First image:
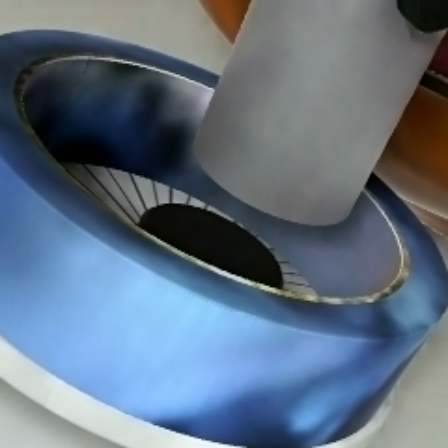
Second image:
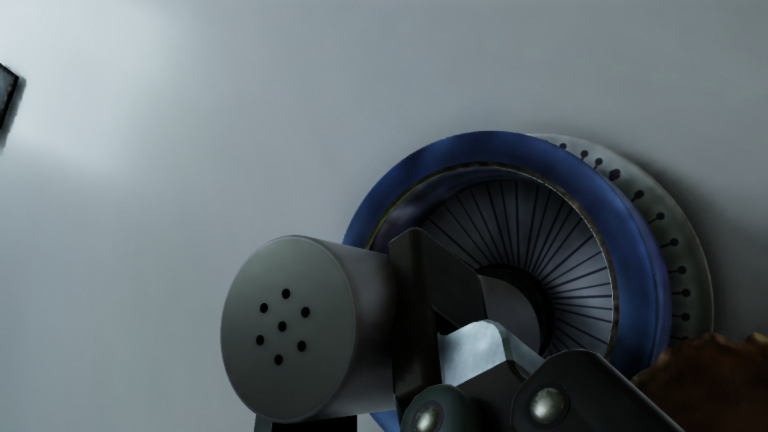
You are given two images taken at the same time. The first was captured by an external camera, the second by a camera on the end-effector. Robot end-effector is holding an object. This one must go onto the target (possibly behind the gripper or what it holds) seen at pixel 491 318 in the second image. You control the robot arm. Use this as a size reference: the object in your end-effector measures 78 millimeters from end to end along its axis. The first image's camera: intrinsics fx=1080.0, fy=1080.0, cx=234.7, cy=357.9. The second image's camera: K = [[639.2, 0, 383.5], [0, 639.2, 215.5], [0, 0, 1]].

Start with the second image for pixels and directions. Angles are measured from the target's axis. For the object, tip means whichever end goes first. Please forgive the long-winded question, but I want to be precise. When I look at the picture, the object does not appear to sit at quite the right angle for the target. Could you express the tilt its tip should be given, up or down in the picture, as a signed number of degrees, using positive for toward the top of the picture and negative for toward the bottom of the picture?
+4°
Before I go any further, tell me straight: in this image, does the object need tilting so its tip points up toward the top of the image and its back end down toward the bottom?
Yes
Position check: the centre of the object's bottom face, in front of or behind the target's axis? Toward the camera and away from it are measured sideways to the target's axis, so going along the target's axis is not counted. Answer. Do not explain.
in front
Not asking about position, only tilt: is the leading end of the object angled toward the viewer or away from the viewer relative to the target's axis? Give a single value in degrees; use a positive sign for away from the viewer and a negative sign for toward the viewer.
-3
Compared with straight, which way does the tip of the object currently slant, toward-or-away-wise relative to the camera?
Toward the camera
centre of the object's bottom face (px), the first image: (273, 174)
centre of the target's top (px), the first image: (215, 246)
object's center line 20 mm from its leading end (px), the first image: (318, 77)
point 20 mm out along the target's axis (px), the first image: (263, 156)
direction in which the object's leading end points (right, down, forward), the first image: [-0.37, 0.74, 0.56]
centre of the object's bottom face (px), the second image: (483, 336)
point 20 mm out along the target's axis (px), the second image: (462, 320)
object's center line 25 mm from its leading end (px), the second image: (437, 333)
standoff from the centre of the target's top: 16.1 mm
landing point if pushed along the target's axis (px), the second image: (505, 333)
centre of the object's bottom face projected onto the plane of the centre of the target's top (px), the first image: (235, 244)
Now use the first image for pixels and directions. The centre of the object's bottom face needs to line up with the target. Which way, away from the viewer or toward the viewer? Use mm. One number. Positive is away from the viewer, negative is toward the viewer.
-5.0
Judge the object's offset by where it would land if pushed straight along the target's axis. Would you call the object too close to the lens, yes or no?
No
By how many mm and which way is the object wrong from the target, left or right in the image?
3.1 mm right
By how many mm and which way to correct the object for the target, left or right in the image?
3.1 mm left
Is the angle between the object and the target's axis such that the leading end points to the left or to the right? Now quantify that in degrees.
3° right
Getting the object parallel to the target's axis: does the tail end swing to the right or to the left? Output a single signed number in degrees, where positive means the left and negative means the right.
-3
